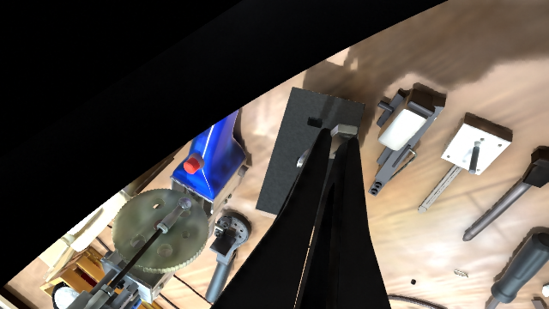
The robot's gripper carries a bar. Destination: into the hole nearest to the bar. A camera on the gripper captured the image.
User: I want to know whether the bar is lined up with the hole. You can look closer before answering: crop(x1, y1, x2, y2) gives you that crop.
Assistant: crop(260, 130, 360, 230)
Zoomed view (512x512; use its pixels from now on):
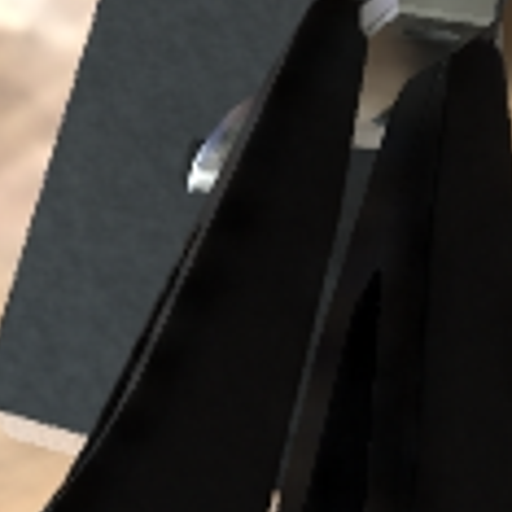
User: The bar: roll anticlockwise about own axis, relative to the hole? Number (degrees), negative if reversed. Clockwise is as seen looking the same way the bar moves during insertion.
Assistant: 8
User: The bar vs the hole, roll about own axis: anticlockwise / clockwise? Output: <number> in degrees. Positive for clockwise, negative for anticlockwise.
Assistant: -8
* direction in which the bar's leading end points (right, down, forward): [-0.03, 0.11, 0.99]
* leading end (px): (209, 181)
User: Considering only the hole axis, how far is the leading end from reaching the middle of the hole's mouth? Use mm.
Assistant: Unclear from nearly end-on: about 0 to 18 mm. A look from the side would settle it.
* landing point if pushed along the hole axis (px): (209, 202)
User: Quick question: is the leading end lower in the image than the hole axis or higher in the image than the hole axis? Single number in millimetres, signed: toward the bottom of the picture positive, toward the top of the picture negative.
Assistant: 4.3
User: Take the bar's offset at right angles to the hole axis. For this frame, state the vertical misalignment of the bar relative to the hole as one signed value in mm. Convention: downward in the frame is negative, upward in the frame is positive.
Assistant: -4.3 mm
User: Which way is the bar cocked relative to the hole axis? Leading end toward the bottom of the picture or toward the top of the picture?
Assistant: up
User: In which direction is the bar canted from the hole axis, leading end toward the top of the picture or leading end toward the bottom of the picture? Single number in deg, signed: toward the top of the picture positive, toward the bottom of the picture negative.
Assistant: 8
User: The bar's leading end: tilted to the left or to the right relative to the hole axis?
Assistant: left
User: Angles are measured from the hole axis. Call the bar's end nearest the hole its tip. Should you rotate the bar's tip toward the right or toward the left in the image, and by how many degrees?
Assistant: Toward the right, 6°
